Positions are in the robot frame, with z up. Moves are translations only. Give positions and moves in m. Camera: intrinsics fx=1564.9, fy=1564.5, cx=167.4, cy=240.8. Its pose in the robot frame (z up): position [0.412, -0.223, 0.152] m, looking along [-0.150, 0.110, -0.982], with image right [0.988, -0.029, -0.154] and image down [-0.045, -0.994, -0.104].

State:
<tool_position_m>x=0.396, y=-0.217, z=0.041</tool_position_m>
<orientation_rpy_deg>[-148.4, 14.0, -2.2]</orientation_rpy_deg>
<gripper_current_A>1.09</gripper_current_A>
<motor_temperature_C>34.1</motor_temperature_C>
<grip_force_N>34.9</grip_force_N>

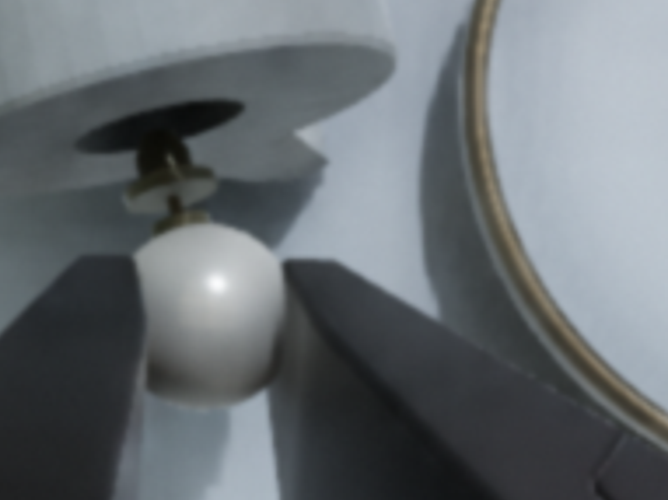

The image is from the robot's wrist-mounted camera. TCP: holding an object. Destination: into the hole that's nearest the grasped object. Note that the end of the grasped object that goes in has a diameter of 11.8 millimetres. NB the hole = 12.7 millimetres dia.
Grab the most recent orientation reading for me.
[-148.4, 14.0, -2.2]
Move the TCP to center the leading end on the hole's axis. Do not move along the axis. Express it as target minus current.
x=0.000, y=0.000, z=0.000
